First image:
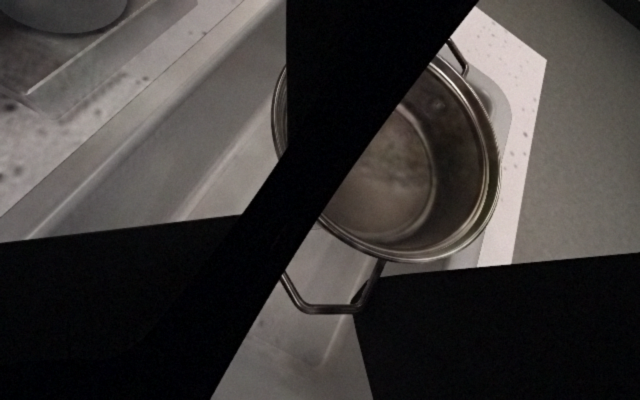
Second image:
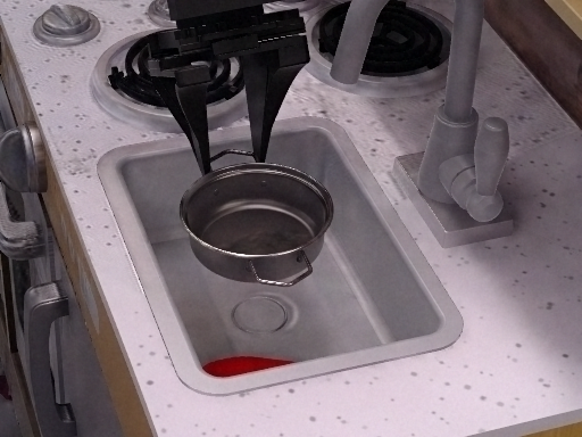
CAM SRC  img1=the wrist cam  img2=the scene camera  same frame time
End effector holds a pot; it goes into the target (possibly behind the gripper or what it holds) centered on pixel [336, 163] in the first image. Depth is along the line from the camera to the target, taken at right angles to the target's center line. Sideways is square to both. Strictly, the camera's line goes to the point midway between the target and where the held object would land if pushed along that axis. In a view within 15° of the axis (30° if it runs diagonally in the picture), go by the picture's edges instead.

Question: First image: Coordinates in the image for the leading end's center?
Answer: (366, 161)

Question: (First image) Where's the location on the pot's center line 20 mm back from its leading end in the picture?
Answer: (387, 143)

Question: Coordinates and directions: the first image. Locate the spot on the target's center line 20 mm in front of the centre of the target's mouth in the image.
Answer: (350, 144)

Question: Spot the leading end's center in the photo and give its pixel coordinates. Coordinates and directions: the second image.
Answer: (256, 244)

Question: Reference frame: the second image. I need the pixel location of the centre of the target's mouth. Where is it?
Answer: (271, 238)

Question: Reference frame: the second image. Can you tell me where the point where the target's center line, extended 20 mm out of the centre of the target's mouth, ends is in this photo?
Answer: (272, 214)

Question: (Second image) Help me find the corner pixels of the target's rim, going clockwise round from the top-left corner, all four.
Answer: (113, 158), (323, 123), (451, 329), (205, 382)

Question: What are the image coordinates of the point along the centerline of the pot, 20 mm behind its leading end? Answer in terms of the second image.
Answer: (256, 220)

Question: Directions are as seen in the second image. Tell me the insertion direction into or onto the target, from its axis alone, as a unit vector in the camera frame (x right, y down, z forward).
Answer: [-0.03, 0.79, 0.62]

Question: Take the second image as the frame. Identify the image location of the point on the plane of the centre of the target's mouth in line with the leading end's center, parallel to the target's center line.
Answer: (256, 249)

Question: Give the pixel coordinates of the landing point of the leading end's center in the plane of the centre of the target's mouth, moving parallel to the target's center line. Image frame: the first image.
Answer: (362, 164)

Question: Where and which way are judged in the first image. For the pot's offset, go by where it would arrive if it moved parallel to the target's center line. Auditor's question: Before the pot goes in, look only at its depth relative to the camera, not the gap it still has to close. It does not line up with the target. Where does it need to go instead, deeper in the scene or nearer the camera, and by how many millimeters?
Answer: Nearer the camera, 10.6 mm

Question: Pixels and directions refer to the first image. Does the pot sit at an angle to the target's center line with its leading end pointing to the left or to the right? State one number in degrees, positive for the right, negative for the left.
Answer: -1.2

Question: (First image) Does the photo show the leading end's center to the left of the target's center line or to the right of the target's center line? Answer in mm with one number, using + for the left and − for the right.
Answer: -10.6
